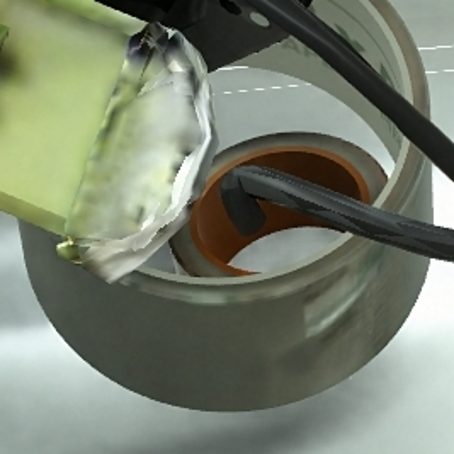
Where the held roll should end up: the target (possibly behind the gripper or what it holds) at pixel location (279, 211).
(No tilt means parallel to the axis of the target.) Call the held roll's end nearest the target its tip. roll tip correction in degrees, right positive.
4.2
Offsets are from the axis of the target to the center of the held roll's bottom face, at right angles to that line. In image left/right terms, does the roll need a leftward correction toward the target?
No
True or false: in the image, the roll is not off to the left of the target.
False
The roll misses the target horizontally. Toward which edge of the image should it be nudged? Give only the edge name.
right
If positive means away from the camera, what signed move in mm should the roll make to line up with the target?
+12.1 mm
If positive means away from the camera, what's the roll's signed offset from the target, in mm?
-12.1 mm
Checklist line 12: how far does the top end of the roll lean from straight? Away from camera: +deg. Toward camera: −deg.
-13.7°
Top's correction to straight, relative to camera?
13.7° away from the camera.
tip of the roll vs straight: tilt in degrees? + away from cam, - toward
+13.7°
